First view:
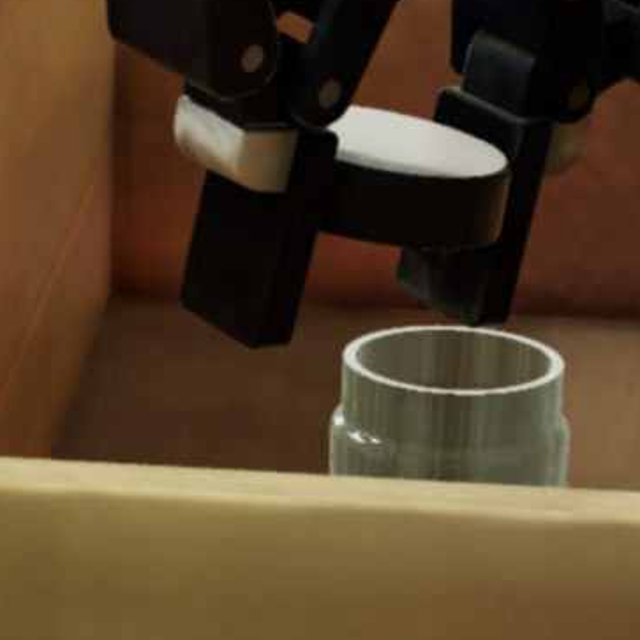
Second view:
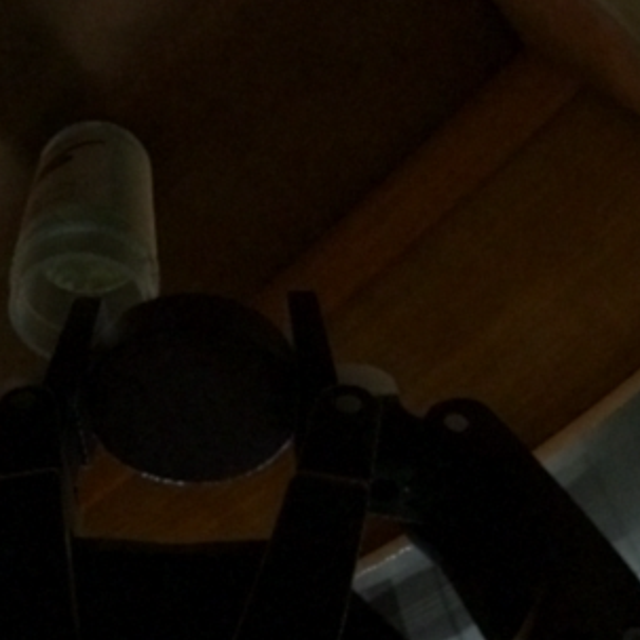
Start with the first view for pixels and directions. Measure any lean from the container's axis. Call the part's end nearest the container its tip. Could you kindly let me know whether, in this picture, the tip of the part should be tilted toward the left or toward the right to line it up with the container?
The tip should be tilted toward the right.
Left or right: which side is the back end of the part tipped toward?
Right
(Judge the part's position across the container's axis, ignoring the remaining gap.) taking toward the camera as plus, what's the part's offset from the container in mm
+22.4 mm
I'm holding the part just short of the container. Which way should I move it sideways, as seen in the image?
Right.
